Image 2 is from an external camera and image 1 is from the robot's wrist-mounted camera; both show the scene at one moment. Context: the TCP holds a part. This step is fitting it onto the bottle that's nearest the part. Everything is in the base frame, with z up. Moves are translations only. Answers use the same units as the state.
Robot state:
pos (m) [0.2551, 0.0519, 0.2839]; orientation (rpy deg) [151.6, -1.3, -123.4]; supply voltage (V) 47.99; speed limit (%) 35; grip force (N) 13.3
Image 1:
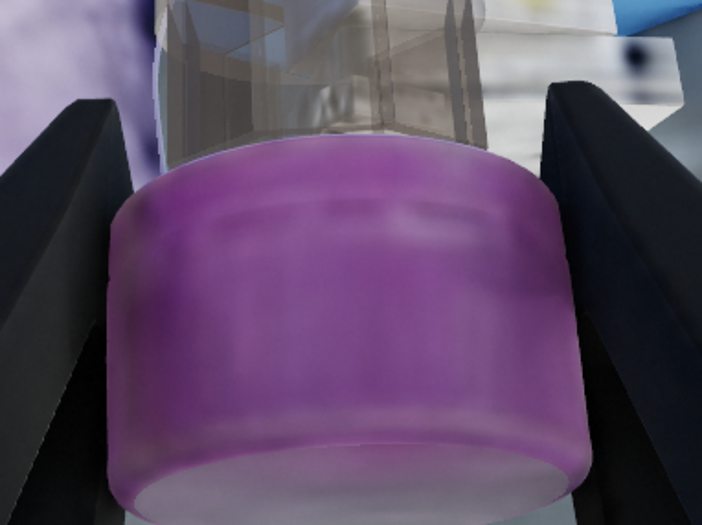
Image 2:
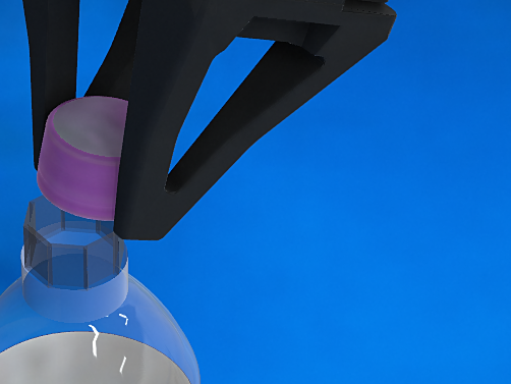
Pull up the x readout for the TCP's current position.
0.2551
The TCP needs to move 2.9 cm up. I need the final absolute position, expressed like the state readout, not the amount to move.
[0.2551, 0.0519, 0.3129]
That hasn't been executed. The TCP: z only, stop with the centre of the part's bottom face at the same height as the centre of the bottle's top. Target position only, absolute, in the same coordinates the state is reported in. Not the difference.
[0.2551, 0.0519, 0.2777]
